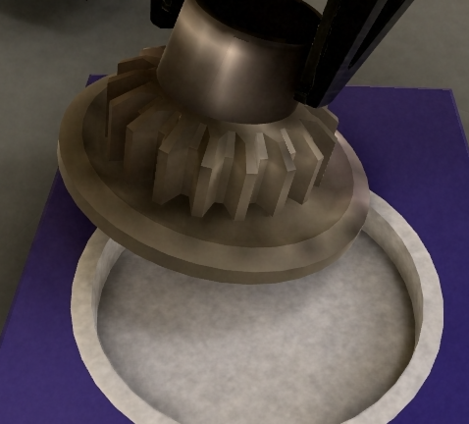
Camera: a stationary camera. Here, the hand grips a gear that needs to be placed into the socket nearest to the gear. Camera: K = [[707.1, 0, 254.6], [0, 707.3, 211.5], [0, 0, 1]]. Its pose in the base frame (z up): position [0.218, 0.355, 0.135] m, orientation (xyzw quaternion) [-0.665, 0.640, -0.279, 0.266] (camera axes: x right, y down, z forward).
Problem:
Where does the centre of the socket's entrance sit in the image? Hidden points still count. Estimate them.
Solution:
(258, 280)
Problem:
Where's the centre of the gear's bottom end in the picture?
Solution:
(215, 170)
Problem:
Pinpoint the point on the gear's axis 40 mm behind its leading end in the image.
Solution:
(256, 28)
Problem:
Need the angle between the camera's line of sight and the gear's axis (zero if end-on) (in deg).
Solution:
54°
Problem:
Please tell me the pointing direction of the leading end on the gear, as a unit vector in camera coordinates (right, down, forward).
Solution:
[-0.26, 0.74, 0.62]
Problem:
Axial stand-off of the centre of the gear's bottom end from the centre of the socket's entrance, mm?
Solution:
13.2 mm
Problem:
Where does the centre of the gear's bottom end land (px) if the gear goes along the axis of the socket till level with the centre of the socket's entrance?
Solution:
(216, 207)
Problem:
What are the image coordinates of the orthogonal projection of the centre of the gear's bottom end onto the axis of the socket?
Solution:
(260, 243)
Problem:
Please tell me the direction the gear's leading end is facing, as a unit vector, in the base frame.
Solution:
[-0.08, 0.23, -0.97]
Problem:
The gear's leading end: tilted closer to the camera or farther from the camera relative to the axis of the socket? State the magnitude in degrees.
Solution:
closer, 4°
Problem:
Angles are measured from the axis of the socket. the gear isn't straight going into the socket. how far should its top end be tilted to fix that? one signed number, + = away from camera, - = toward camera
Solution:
-4°
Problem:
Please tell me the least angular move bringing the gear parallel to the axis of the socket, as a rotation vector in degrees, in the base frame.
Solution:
[-13, -5, 0]
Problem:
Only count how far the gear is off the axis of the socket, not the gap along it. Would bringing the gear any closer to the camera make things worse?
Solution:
No
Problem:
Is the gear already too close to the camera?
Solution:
No
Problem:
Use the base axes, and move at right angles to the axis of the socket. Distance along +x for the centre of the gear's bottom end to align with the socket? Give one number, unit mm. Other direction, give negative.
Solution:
-24.8
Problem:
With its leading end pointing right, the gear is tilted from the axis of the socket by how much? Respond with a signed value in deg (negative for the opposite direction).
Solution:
-13
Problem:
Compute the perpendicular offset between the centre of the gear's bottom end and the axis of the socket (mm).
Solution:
27.5 mm
